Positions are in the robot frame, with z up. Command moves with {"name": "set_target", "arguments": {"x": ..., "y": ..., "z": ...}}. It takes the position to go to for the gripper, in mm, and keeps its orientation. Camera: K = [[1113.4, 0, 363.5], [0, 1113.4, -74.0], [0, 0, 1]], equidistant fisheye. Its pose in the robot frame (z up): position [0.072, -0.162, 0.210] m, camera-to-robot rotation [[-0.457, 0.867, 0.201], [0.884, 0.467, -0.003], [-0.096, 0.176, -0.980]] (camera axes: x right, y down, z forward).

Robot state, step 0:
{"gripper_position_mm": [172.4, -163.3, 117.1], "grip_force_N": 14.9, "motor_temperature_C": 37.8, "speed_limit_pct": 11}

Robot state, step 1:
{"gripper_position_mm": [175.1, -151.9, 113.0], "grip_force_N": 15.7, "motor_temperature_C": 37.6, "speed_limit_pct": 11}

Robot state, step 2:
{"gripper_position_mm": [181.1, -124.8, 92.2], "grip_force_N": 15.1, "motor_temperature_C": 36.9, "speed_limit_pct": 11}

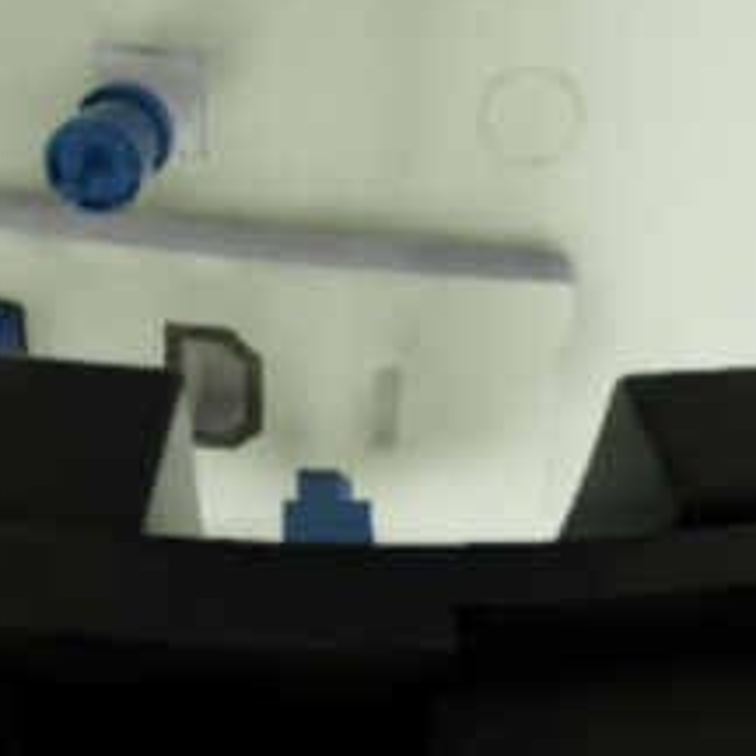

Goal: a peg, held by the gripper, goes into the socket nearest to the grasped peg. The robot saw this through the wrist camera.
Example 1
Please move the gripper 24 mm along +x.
{"name": "set_target", "arguments": {"x": 205.1, "y": -124.8, "z": 92.2}}
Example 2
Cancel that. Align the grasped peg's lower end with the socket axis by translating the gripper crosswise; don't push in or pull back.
{"name": "set_target", "arguments": {"x": 178.6, "y": -147.4, "z": 92.2}}
